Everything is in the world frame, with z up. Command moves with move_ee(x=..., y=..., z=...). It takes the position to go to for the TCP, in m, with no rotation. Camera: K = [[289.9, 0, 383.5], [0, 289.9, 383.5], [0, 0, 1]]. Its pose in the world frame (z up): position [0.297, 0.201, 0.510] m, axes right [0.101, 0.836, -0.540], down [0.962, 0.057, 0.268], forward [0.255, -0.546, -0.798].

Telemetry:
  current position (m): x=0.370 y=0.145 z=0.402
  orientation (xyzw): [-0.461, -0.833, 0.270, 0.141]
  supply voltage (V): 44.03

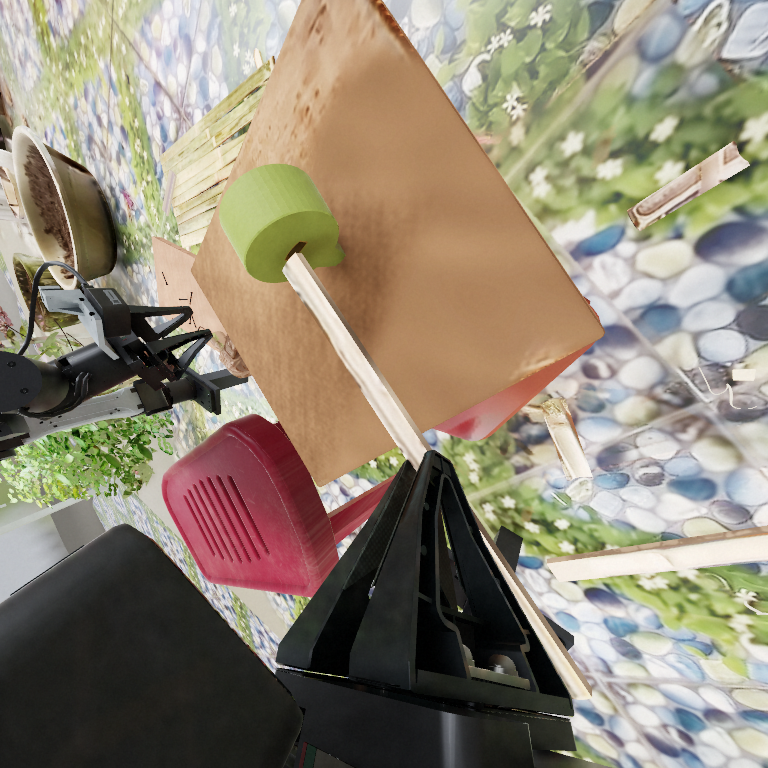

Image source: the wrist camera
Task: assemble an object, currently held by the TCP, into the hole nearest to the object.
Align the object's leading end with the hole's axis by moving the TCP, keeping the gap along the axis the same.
move_ee(x=0.369, y=0.146, z=0.396)
